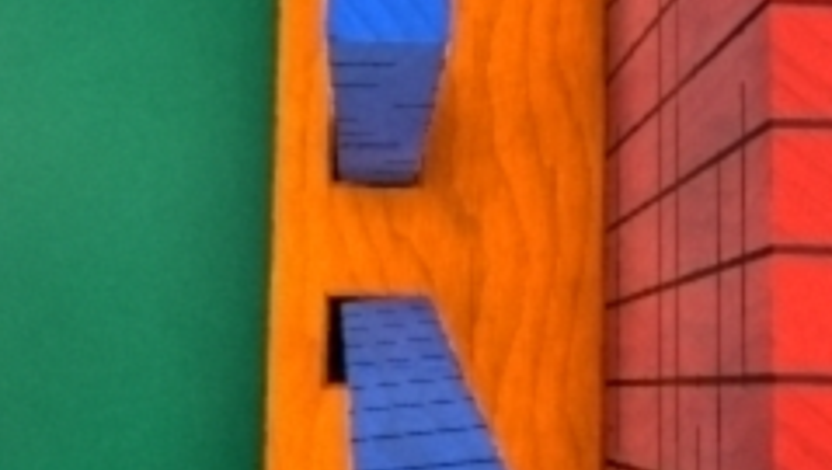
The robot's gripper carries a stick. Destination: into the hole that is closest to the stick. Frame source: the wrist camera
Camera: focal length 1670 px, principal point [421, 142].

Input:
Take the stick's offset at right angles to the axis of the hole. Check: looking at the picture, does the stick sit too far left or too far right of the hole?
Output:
Too far right

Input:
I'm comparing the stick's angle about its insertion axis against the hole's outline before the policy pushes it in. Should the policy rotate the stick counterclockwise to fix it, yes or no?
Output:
No.

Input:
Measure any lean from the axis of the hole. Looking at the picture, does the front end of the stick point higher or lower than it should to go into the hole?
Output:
higher

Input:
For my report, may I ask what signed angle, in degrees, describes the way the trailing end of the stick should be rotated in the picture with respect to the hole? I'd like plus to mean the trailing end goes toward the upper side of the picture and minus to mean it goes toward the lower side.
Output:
+11°

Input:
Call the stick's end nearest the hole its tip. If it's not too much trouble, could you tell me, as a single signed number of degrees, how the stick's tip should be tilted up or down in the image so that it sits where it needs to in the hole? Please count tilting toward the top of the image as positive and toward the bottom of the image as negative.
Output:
-11°

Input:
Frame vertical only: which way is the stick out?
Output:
Toward the bottom

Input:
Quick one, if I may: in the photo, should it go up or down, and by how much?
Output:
Up, 1.3 mm

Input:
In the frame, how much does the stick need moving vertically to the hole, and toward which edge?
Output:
1.3 mm, toward the top edge
